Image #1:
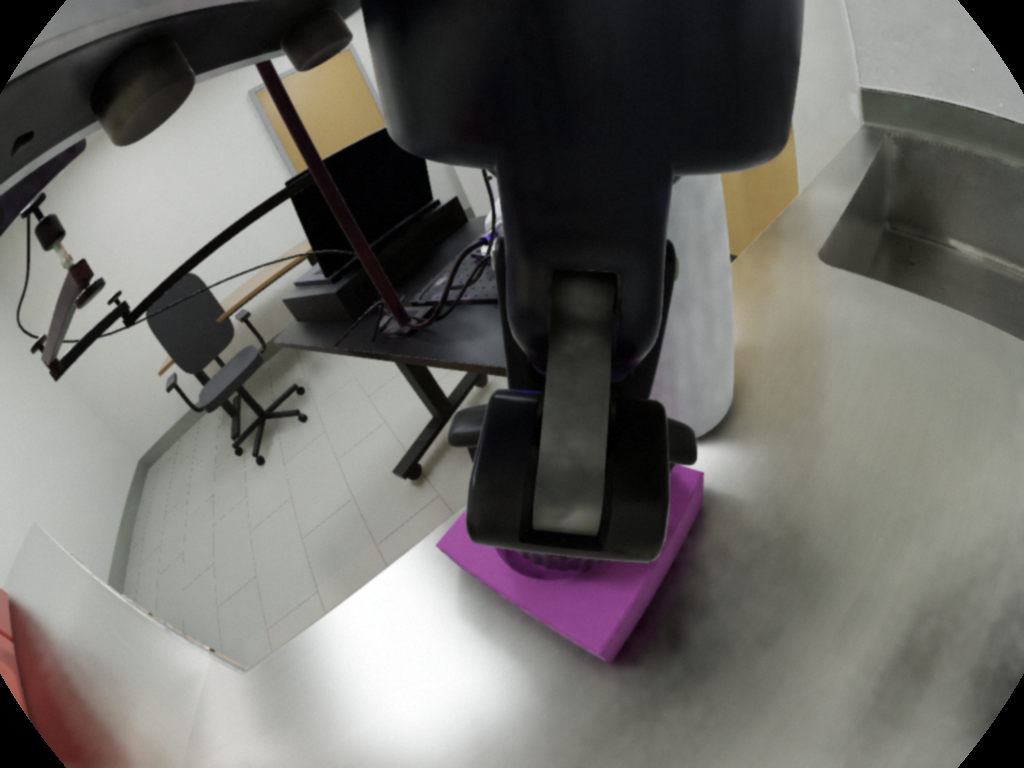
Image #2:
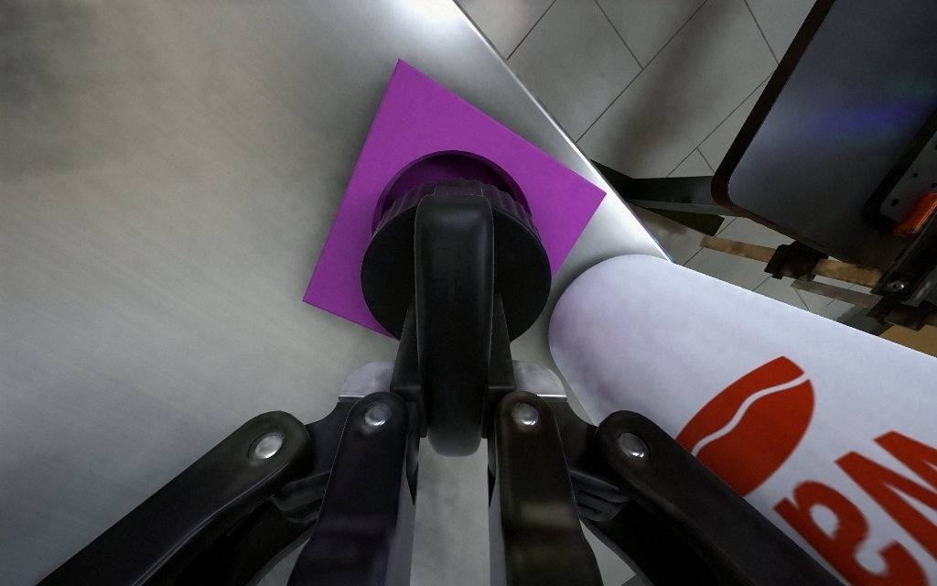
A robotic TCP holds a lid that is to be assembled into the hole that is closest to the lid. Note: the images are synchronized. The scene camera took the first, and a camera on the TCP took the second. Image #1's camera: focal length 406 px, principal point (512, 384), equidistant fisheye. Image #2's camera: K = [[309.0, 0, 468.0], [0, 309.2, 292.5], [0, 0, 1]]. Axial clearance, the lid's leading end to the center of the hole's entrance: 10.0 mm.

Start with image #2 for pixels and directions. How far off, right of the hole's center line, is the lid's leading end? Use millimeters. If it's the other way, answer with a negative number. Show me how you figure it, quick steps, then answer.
Leading end at (458, 262), hole at (454, 238)
Gap along the axis ≈ 10.0 mm
Pushed straight in, it lands at (456, 256)
Its miss has a component of 2.1 px right
Scale that way ≈ 2.27 px/mm
Offset = 2.1 / 2.27 = 0.9 mm
Final answer: 0.9
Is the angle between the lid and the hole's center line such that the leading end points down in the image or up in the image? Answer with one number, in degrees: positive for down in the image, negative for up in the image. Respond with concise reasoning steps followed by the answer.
Leading end at (458, 262)
50 mm back along its center line: (455, 353)
If it were straight, that would be at (469, 310)
The difference has a component of 45.7 px down in the image
At about 3.25 px/mm, that's 45.7 / 3.25 = 14.1 mm
Its back end leans asin(14.1 / 50) = 16° that way, so its leading end points up in the image
Final answer: -16
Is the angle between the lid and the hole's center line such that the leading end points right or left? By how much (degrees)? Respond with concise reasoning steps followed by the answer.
Leading end at (458, 262)
50 mm back along its center line: (455, 353)
If it were straight, that would be at (469, 310)
The difference has a component of 13.8 px left
At about 3.64 px/mm, that's 13.8 / 3.64 = 3.8 mm
Its back end leans asin(3.8 / 50) = 4° that way, so its leading end points right
Final answer: right, 4°
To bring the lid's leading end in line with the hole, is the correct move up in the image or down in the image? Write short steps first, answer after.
Leading end at (458, 262), hole at (454, 238)
Gap along the axis ≈ 10.0 mm
Pushed straight in, it lands at (456, 256)
Its miss has a component of 18.3 px down in the image
Scale that way ≈ 2.25 px/mm
Offset = 18.3 / 2.25 = 8.1 mm
Final answer: up
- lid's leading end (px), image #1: (567, 501)
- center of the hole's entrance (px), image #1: (556, 513)
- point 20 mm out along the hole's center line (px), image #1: (544, 493)
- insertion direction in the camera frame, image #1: [0.35, 0.71, 0.61]
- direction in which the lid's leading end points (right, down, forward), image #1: [0.09, 0.67, 0.74]
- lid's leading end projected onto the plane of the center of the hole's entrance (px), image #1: (572, 511)
